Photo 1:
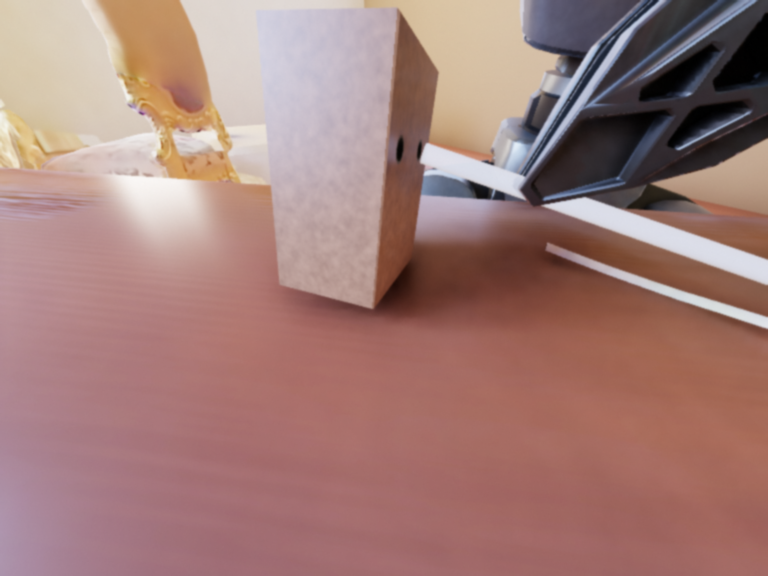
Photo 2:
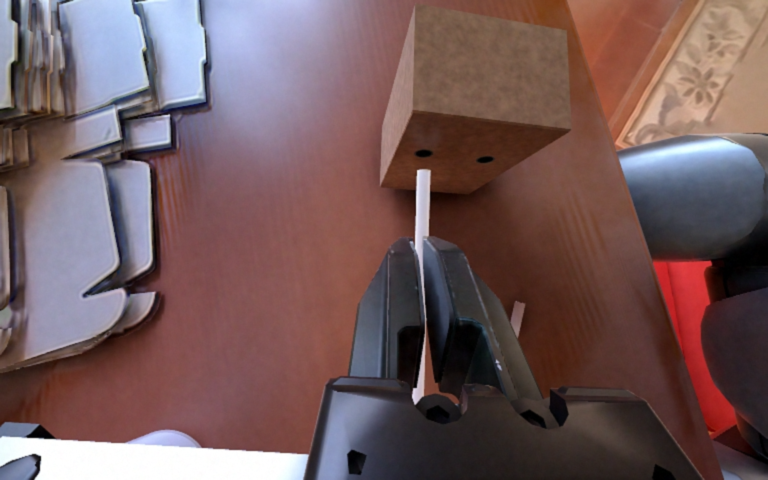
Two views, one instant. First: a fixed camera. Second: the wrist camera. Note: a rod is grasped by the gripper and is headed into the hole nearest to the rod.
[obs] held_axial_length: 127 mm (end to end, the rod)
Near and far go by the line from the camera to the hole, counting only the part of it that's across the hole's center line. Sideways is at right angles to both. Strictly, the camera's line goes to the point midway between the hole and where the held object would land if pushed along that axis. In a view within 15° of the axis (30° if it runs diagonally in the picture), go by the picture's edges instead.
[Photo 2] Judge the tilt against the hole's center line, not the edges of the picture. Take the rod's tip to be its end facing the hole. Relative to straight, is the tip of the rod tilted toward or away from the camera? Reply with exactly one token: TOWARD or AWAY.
TOWARD
